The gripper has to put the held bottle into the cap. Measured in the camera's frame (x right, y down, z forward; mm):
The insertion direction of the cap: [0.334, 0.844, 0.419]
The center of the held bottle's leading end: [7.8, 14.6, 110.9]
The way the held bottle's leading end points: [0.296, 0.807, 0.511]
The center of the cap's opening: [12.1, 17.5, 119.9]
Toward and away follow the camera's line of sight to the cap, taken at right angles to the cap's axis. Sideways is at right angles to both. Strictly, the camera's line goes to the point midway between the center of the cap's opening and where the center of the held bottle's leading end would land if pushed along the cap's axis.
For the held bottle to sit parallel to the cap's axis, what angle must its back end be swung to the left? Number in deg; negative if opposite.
1
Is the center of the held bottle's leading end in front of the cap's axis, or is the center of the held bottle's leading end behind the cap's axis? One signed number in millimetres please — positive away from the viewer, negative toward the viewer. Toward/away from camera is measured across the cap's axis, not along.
-6.5
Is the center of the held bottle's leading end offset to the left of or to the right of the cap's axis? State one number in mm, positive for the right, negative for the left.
-2.7
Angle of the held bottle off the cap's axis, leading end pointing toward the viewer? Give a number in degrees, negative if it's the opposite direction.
-6
